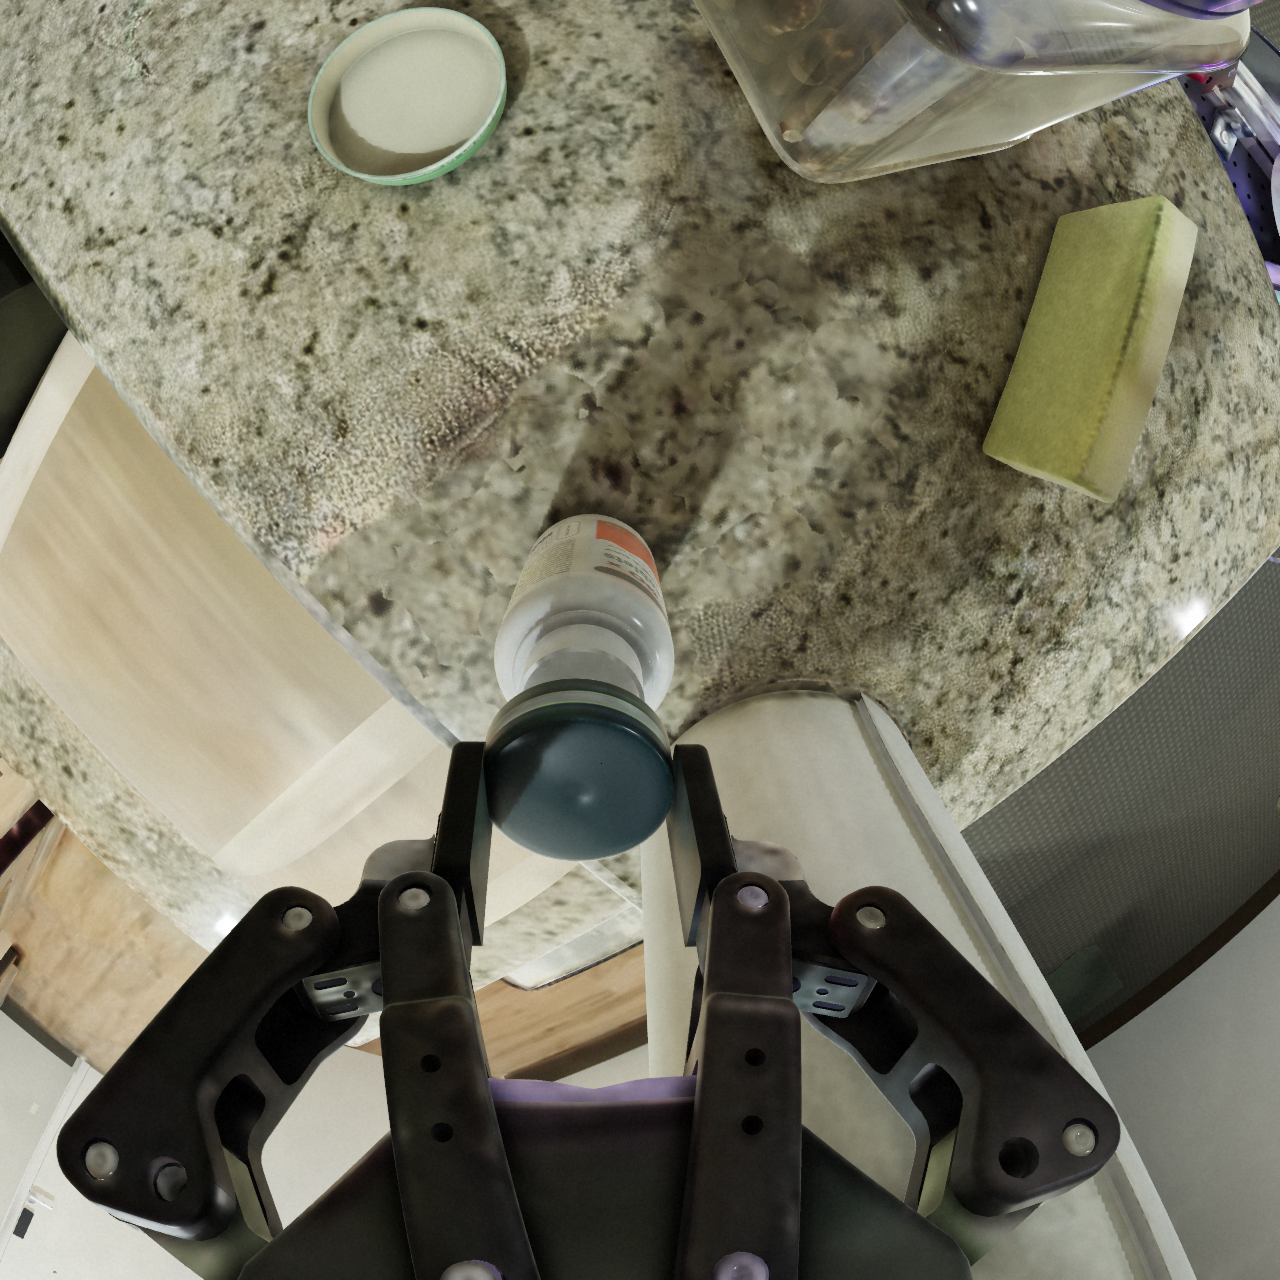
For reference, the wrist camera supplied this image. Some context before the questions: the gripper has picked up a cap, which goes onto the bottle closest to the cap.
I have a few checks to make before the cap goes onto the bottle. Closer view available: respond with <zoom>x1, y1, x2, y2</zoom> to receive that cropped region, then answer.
<zoom>440, 610, 700, 870</zoom>
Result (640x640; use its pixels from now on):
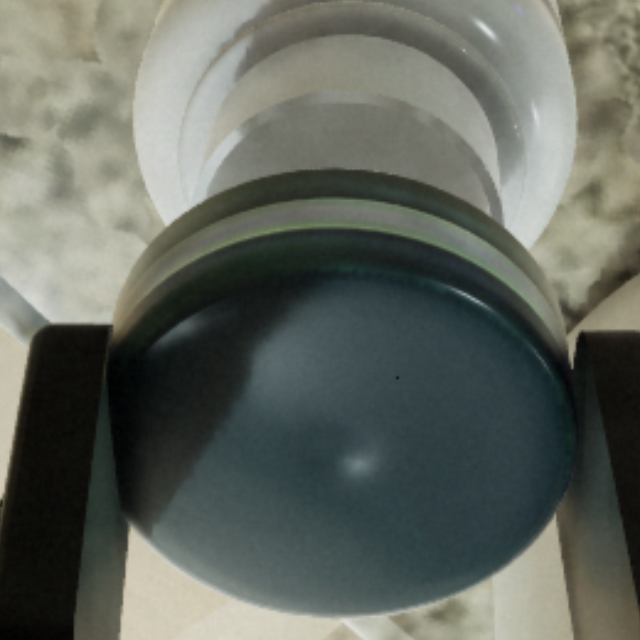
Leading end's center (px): (338, 360)
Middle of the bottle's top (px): (346, 235)
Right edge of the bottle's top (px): (505, 246)
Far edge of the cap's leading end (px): (327, 525)
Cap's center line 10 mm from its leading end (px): (336, 433)
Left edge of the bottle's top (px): (187, 222)
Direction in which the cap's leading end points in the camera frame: [-0.06, -0.46, 0.88]
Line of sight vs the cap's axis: 38°
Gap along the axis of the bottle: 22.3 mm
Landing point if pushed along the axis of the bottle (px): (346, 236)
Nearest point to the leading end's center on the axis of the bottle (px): (337, 358)
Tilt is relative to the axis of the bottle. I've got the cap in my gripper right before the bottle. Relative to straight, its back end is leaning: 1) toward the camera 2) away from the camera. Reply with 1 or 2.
2
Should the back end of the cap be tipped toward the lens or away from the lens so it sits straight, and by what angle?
Toward the lens, 4°
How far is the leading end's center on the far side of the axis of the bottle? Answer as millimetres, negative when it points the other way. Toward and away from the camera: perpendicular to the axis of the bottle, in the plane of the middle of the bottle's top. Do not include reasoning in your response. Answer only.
0.2
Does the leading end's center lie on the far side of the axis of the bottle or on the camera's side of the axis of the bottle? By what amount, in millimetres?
Far side, 0.2 mm
